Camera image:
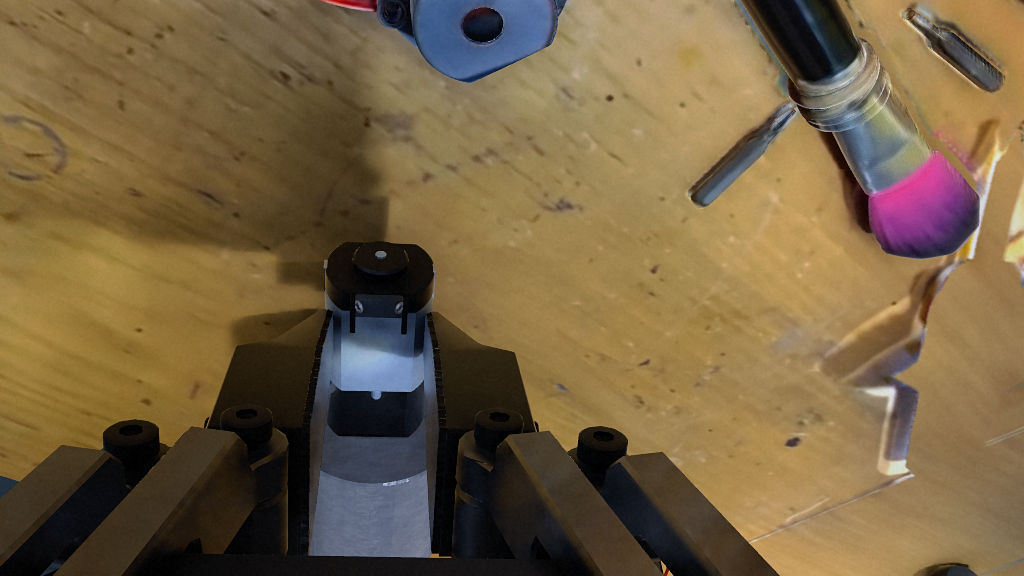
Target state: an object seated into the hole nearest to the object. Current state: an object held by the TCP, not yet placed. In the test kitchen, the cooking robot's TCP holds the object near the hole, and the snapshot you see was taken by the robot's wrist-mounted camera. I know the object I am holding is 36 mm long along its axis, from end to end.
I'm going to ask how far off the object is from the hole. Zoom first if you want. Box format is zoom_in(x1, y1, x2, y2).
zoom_in(220, 190, 520, 490)
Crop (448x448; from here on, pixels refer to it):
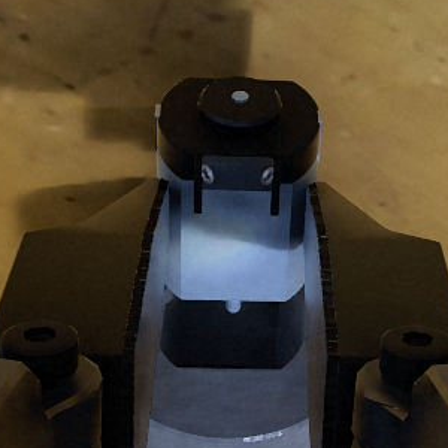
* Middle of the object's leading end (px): (233, 308)
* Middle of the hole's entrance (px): (230, 320)
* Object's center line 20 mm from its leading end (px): (236, 197)
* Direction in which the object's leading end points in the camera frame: [-0.11, 0.78, 0.62]
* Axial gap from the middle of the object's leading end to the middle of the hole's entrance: 2.4 mm
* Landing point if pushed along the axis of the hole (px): (232, 319)
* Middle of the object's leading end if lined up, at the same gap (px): (231, 310)
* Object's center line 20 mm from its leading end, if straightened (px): (237, 213)

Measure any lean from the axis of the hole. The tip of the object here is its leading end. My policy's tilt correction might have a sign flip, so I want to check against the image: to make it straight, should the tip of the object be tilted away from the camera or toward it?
The tip should be tilted away from the camera.

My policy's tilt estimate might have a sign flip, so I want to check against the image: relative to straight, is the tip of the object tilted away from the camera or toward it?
The tip is tilted toward the camera.

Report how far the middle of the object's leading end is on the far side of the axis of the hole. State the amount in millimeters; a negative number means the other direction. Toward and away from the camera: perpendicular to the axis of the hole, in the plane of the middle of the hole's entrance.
0.3

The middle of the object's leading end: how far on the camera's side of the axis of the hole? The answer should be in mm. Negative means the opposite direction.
-0.3

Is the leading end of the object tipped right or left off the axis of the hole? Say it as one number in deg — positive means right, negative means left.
0
